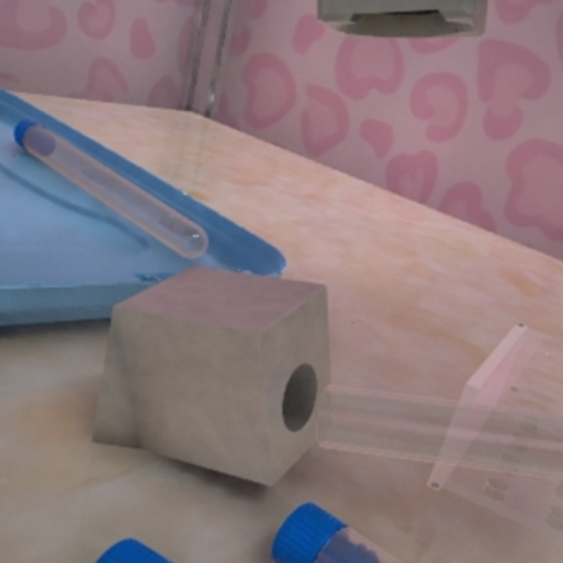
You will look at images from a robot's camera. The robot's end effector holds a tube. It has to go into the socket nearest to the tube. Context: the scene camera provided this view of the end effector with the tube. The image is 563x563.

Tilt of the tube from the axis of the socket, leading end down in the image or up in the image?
down
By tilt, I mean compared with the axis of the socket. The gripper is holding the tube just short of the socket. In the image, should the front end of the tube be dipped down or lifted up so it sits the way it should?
up
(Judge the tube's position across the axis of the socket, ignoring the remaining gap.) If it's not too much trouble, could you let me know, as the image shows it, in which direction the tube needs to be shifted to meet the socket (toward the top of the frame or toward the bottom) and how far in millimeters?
Toward the top of the frame, 2.9 mm
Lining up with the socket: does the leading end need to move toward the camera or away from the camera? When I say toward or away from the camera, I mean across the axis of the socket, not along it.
toward
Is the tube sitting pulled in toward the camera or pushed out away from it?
Pushed out away from the camera, 3.5 mm.
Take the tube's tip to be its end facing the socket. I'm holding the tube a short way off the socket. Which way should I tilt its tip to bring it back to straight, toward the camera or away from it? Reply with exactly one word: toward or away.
away
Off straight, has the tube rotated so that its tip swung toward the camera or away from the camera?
Toward the camera
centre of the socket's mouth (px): [300, 397]
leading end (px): [325, 415]
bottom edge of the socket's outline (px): [292, 432]
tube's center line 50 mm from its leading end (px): [537, 443]
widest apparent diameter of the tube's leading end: 62 px
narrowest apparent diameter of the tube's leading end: 15 px
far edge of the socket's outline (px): [315, 401]
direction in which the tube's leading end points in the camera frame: [-0.96, -0.12, 0.24]
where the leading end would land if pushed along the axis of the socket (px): [304, 411]
